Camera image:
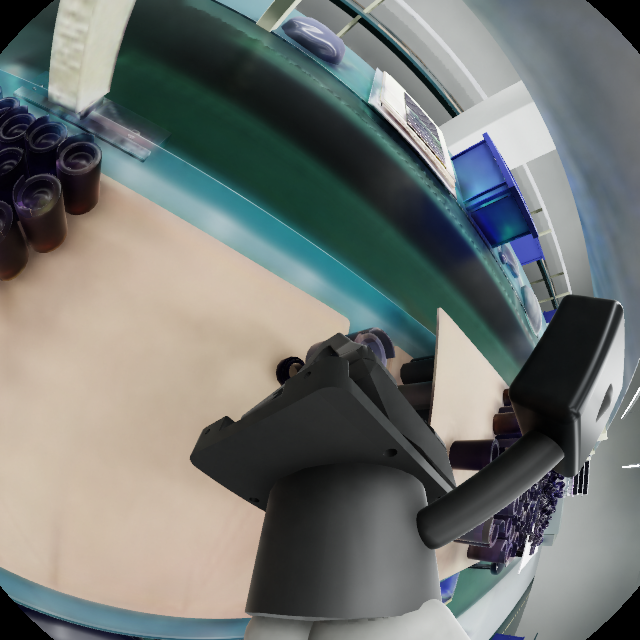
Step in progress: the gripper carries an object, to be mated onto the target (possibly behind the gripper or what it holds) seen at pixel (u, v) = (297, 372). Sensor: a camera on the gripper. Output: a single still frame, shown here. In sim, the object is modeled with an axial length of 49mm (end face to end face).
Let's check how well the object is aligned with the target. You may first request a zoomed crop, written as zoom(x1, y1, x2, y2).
zoom(280, 280, 430, 430)
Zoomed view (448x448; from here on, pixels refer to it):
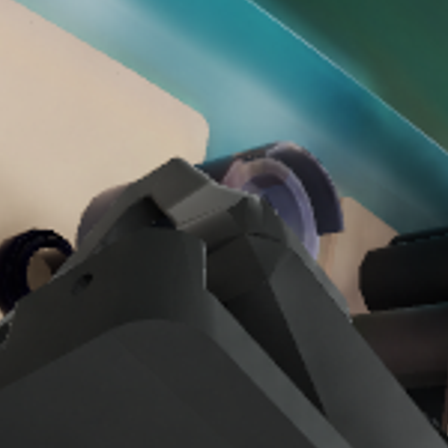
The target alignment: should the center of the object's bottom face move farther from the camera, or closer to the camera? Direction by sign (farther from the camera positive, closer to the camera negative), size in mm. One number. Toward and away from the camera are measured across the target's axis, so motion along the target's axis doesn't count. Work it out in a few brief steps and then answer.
Leading end at (127, 252), target at (52, 276)
Gap along the axis ≈ 26.7 mm
Pushed straight on, it lands at (60, 265)
Its miss has a component of 9.8 px farther from the camera
Scale that way ≈ 3.28 px/mm
Offset = 9.8 / 3.28 = 3.0 mm
So: -3.0
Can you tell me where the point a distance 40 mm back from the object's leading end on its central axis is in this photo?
(260, 227)
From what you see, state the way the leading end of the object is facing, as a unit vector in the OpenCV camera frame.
[-0.64, 0.23, 0.74]
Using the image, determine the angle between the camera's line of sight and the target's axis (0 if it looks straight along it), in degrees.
35°
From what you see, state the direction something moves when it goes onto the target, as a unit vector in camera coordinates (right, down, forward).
[-0.62, 0.24, 0.74]
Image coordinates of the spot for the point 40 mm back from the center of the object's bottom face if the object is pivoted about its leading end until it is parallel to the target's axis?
(258, 225)
